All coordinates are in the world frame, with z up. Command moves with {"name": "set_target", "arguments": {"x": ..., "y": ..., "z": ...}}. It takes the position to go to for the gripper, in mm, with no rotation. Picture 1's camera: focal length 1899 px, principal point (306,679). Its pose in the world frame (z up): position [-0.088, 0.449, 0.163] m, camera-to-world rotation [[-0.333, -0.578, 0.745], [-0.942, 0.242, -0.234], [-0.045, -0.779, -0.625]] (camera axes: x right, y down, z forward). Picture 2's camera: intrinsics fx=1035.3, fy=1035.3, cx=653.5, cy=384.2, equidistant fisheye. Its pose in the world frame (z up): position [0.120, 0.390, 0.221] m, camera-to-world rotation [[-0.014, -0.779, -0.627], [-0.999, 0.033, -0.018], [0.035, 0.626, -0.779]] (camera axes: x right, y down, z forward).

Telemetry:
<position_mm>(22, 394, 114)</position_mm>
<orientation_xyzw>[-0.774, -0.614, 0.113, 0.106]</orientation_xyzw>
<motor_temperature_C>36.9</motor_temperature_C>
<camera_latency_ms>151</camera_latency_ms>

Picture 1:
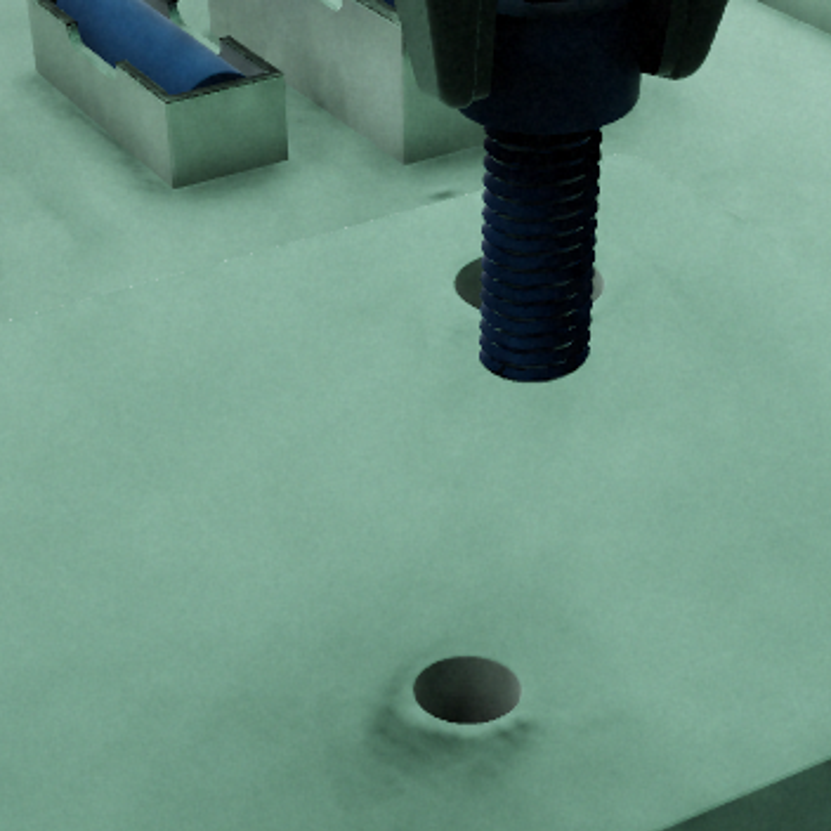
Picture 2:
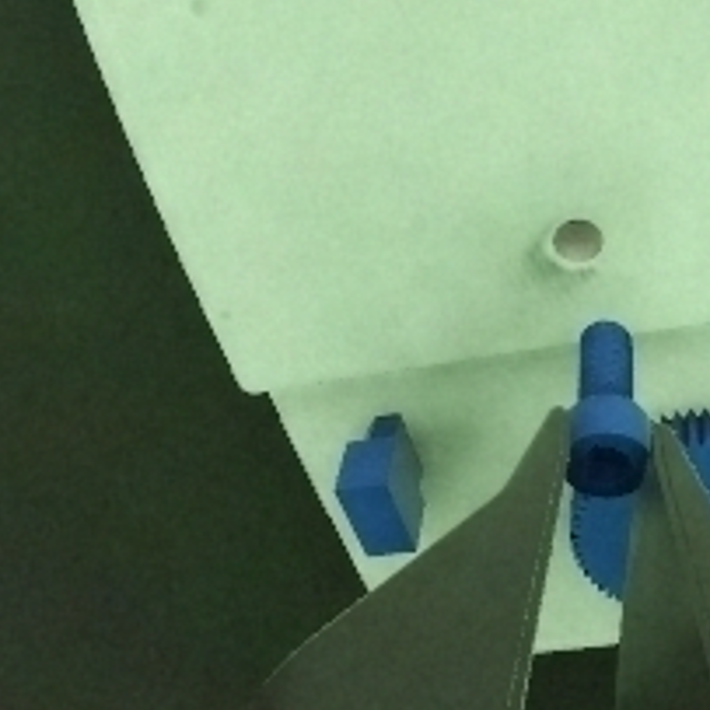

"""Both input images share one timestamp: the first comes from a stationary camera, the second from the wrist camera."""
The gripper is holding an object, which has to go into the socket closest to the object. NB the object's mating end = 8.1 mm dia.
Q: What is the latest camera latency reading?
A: 151 ms

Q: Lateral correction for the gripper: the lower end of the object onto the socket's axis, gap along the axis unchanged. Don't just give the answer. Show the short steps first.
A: Now at (22, 394, 114)
Move by (0, 5, 0)
x: 22 + 0 = 22
y: 394 + 5 = 399
z: 114 + 0 = 114
=> {"name": "set_target", "arguments": {"x": 22, "y": 399, "z": 114}}
